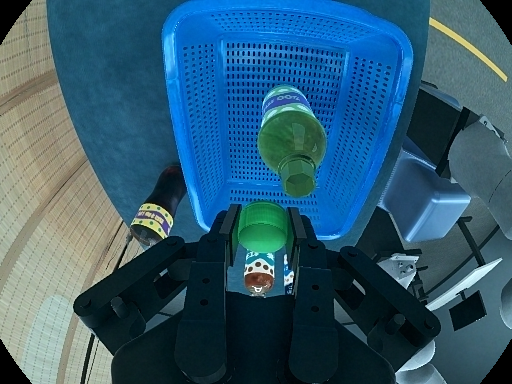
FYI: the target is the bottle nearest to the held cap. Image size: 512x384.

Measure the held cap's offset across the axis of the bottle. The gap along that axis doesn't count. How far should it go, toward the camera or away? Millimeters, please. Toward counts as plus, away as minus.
+5 mm

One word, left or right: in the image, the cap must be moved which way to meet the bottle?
right

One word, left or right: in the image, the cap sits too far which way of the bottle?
left

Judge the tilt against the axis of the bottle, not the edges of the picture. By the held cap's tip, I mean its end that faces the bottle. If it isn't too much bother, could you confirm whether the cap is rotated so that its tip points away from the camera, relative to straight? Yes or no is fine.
Yes

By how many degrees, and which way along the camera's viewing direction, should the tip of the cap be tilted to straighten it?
4° toward the camera
